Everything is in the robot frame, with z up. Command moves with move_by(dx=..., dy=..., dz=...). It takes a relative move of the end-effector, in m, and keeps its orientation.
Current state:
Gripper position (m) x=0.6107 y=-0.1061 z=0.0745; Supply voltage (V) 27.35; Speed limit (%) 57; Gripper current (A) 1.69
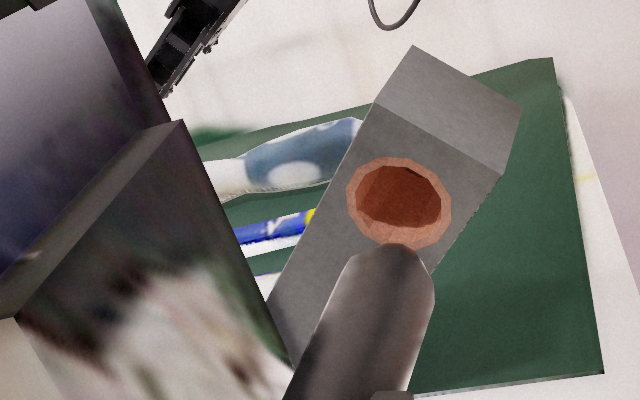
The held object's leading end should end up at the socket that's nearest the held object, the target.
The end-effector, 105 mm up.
move_by(dx=0.0000, dy=0.0000, dz=0.1050)
